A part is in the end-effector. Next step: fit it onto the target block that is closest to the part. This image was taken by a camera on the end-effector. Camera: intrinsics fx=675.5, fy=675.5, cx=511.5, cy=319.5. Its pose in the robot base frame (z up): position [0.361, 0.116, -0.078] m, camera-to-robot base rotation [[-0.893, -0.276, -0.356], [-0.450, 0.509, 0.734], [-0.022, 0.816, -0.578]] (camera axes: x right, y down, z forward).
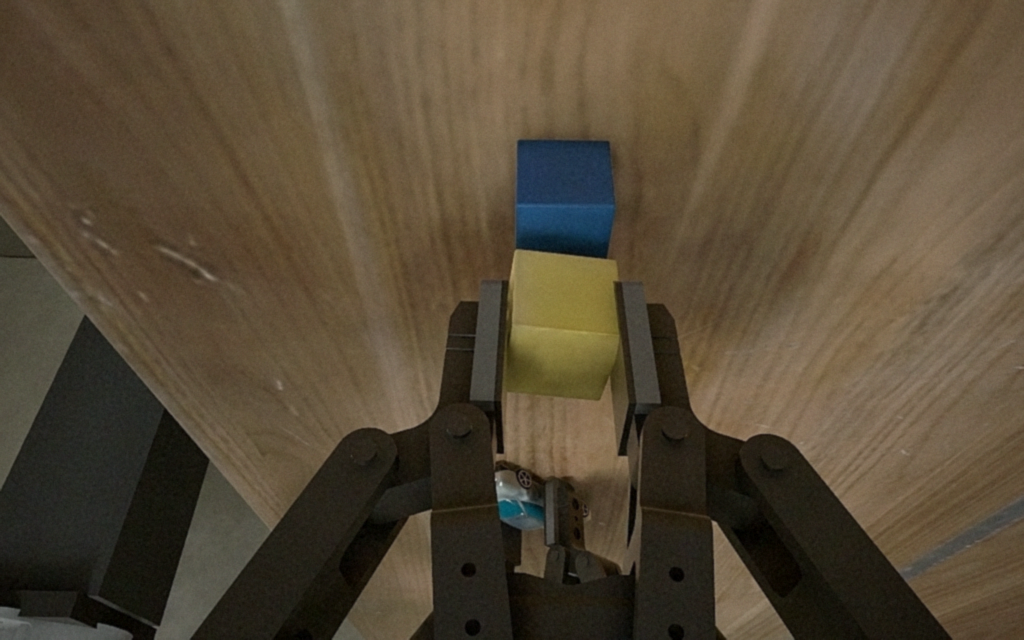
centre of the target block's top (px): [562, 239]
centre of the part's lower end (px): [557, 288]
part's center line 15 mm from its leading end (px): [558, 332]
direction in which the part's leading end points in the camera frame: [0.03, -0.75, 0.66]
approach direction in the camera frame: [0.02, -0.82, 0.58]
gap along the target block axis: 0.0112 m
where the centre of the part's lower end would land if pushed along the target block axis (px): [556, 256]
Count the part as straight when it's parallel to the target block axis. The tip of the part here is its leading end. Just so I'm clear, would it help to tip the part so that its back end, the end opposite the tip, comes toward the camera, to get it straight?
No
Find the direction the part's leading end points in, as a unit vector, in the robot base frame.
[-0.05, 0.09, -0.99]
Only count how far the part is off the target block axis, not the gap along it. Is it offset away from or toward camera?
Away
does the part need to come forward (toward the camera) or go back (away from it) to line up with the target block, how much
forward, 6.8 mm
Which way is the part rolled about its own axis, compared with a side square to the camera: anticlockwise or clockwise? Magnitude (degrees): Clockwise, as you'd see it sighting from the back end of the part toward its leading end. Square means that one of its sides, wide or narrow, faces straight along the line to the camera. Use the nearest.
11° clockwise
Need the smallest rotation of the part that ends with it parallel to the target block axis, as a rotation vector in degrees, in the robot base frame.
[-5, -3, 0]
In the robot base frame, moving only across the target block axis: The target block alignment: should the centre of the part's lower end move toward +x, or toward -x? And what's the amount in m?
0.0020 m +x
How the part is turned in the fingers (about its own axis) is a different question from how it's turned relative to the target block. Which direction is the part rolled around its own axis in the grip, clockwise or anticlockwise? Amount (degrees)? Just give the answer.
8° clockwise
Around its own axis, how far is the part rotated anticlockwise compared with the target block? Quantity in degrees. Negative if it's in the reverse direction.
-7
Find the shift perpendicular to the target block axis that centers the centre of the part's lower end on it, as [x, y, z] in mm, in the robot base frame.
[2.0, -6.8, 0.0]
